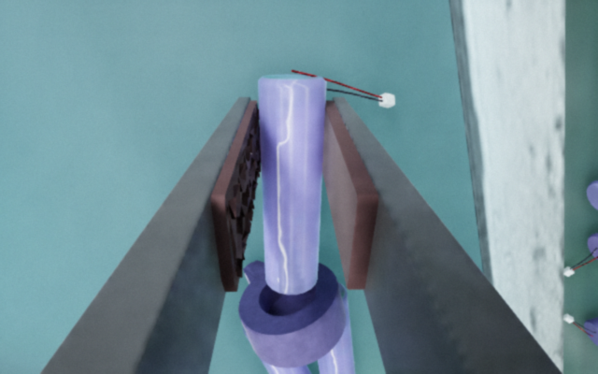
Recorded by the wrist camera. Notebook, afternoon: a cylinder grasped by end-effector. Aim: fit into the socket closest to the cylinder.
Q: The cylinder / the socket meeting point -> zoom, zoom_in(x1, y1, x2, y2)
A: zoom_in(110, 50, 410, 350)
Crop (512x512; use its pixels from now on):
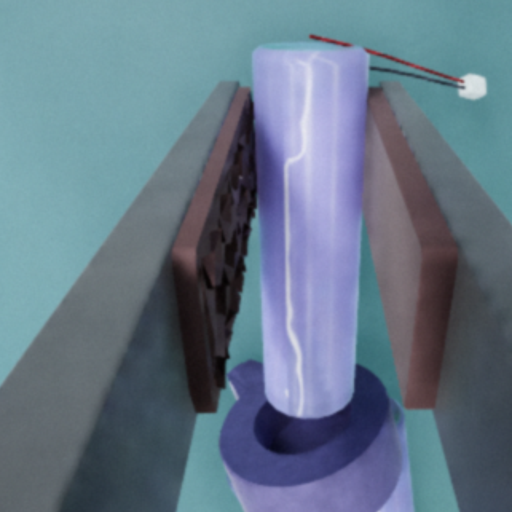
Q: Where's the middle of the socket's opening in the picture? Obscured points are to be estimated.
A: (302, 414)
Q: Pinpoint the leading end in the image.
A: (309, 390)
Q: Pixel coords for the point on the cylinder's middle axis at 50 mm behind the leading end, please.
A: (310, 153)
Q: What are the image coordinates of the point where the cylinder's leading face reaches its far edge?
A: (300, 363)
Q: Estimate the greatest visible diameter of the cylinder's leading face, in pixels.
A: 88 px
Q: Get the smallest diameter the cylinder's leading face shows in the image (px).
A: 59 px
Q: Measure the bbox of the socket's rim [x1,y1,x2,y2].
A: [254, 379, 352, 454]
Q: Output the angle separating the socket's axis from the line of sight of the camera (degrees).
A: 50°
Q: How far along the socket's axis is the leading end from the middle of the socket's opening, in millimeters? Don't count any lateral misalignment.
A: 11 mm
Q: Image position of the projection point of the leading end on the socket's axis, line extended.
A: (289, 374)
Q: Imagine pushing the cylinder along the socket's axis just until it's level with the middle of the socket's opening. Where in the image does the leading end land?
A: (322, 431)
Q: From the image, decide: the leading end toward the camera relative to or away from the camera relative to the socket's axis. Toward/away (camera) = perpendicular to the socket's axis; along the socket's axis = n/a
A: toward
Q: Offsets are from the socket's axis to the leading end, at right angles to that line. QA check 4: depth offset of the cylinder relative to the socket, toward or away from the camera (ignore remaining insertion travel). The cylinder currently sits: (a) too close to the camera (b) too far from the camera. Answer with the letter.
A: a
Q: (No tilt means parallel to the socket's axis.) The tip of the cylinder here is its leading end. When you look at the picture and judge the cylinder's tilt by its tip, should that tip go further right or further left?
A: The tip should go further right.
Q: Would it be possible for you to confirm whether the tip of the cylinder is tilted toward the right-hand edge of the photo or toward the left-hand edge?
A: It is tilted toward the left-hand edge.
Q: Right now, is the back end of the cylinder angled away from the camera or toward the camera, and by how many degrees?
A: Toward the camera, 4 degrees
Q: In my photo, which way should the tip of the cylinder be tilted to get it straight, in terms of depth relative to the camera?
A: Toward the camera
